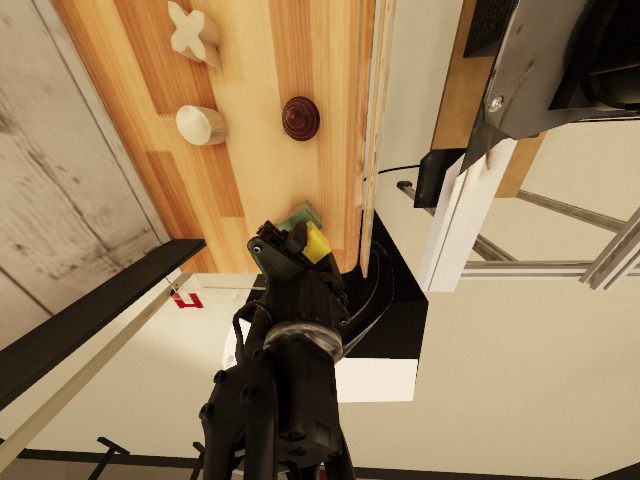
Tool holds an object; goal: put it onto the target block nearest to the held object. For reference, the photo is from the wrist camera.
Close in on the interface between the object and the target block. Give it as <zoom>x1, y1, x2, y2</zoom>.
<zoom>230, 140, 420, 330</zoom>
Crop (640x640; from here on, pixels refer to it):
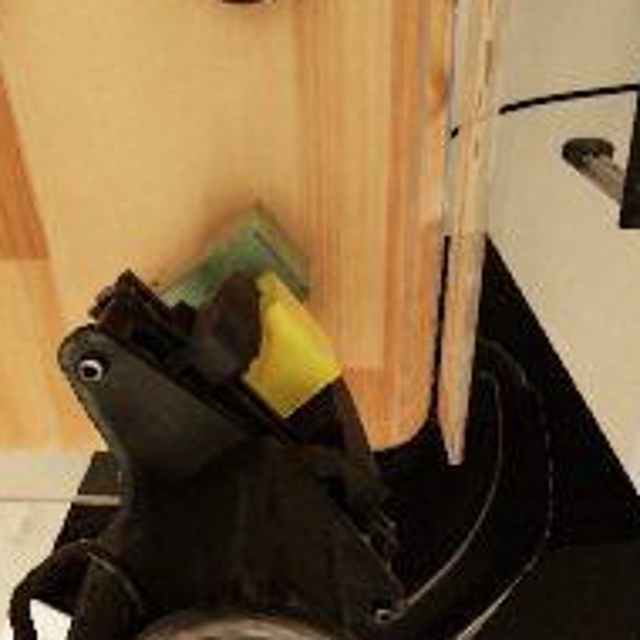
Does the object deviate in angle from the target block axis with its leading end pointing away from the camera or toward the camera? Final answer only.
Away
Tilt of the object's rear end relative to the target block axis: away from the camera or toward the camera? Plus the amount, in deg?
10° toward
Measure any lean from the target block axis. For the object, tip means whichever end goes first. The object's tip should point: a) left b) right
b
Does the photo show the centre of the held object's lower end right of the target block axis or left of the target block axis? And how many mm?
18 mm right
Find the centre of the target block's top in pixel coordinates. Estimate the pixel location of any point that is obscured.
(208, 315)
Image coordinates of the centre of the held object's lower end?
(263, 330)
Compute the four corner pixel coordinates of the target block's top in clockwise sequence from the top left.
(108, 333), (252, 225), (312, 297), (170, 393)
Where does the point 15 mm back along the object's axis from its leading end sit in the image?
(268, 349)
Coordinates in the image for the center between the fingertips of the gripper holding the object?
(268, 344)
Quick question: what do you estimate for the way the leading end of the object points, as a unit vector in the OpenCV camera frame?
[-0.15, -0.39, 0.91]
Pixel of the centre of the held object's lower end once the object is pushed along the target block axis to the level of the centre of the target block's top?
(264, 324)
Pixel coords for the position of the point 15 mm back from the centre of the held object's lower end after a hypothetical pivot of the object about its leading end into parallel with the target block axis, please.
(258, 355)
